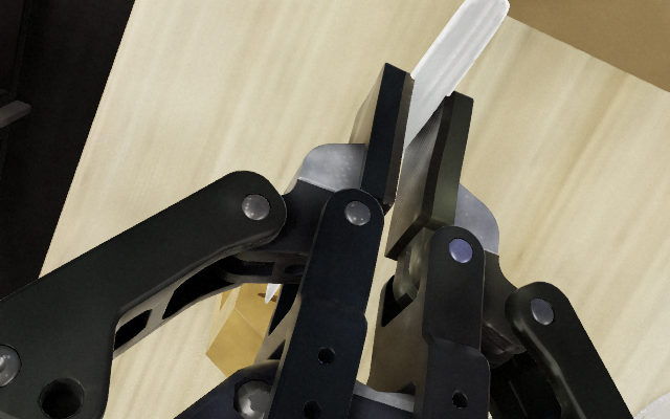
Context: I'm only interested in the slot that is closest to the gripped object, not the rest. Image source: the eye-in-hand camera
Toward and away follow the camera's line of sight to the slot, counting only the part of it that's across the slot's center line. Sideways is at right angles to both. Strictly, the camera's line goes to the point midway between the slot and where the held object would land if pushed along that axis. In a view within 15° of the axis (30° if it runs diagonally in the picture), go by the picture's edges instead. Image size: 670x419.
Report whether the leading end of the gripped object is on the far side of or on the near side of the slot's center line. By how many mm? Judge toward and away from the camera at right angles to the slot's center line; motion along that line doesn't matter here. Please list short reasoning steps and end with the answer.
Leading end at (287, 309), slot at (285, 302)
Gap along the axis ≈ 3.3 mm
Pushed straight in, it lands at (284, 313)
Its miss has a component of 9.9 px to the near side
Scale that way ≈ 2.05 px/mm
Offset = 9.9 / 2.05 = 4.8 mm
So: 4.8 mm to the near side
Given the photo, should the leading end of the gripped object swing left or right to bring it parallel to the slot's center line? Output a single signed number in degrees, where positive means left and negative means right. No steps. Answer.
1
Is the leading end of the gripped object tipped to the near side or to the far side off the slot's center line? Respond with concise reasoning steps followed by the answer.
If it were straight, the gripped object would be seen about 38° from end-on
It's seen about 26° from end-on
Its tail end leans 38 - 26 = 12° to the near side, so its leading end points to the far side
So: far side
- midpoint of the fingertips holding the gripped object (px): (412, 103)
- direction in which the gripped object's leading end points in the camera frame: [-0.30, 0.49, 0.82]
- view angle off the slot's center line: 39°
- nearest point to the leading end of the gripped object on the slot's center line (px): (288, 298)
